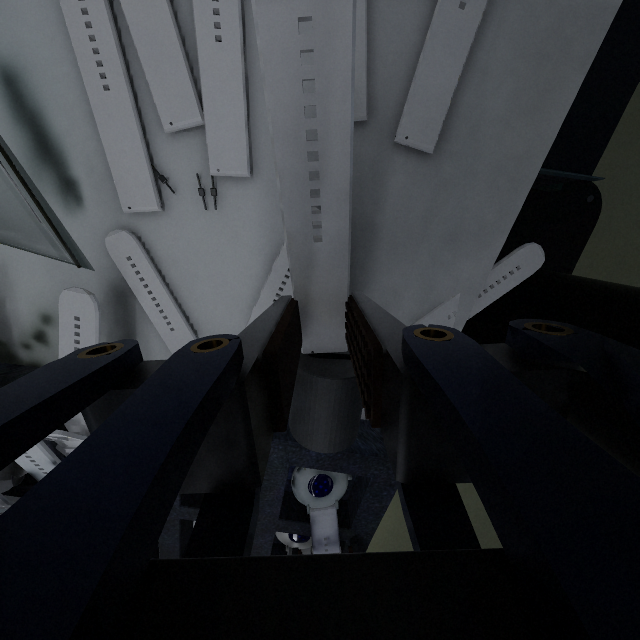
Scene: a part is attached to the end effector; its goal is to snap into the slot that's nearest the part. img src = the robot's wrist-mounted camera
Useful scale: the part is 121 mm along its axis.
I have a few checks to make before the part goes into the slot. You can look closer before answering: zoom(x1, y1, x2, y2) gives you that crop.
zoom(220, 200, 450, 430)
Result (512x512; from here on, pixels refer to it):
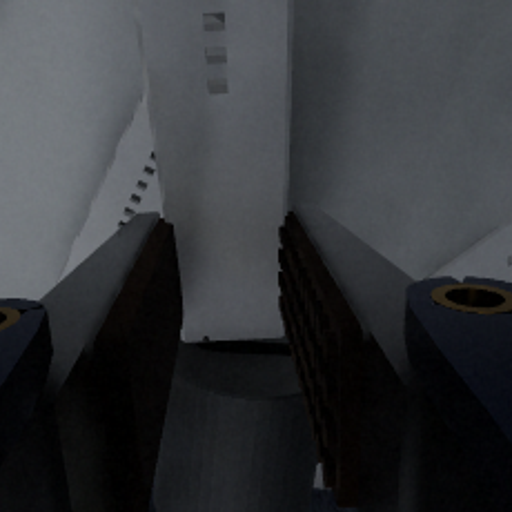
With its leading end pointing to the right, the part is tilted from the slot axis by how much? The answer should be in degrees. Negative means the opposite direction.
+5.9
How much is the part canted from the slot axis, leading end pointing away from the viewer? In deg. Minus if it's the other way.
+20.2
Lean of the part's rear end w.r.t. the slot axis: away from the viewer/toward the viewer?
Toward
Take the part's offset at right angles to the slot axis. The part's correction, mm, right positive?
3.6 mm
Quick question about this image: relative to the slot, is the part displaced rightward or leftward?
It's displaced leftward.
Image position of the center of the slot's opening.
(248, 347)
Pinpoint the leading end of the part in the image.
(232, 336)
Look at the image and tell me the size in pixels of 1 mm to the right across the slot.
4.6
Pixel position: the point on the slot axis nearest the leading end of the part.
(249, 335)
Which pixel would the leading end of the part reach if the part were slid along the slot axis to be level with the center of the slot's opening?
(231, 348)
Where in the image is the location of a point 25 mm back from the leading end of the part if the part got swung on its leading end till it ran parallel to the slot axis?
(244, 223)
